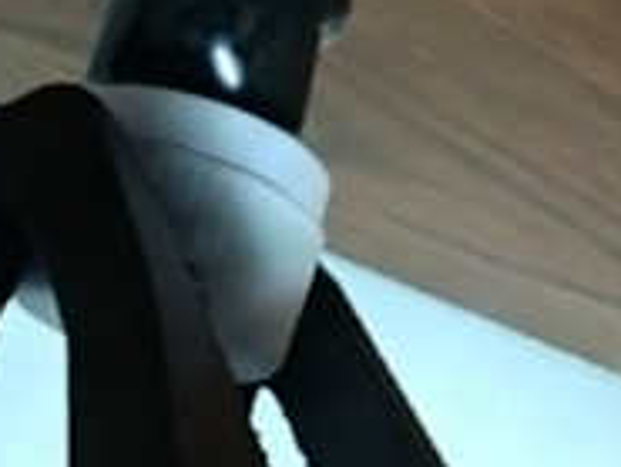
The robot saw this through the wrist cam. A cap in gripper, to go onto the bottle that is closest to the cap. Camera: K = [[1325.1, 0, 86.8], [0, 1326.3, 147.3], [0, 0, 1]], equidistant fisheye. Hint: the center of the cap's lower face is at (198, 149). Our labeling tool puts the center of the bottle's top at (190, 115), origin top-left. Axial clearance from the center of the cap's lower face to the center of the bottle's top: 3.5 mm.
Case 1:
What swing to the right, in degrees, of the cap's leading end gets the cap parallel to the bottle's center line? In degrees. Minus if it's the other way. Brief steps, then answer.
Leading end at (198, 149)
10 mm back along its center line: (171, 235)
If it were straight, that would be at (176, 238)
The difference has a component of 6.0 px to the left
At about 9.68 px/mm, that's 6.0 / 9.68 = 0.6 mm
Its tail end leans asin(0.6 / 10) = 3° that way, so its leading end points to the right
Answer: -3
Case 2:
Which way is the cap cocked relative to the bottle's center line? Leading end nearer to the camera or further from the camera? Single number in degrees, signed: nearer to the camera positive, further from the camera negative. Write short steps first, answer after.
If it were straight, the cap would be seen about 71° from end-on
It's seen about 69° from end-on
Its tail end leans 71 - 69 = 2° nearer to the camera, so its leading end points further from the camera
Answer: -2
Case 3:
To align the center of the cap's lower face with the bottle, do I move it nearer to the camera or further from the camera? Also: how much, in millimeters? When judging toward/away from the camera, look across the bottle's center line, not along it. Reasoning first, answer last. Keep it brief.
Leading end at (198, 149), bottle at (190, 115)
Gap along the axis ≈ 3.5 mm
Pushed straight on, it lands at (205, 118)
Its miss has a component of 1.0 px nearer to the camera
Scale that way ≈ 3.29 px/mm
Offset = 1.0 / 3.29 = 0.3 mm
Answer: further, 0.3 mm
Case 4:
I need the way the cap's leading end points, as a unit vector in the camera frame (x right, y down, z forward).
[0.31, -0.89, 0.33]
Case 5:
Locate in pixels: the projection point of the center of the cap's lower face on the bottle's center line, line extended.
(183, 146)
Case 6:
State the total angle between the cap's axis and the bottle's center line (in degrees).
4°
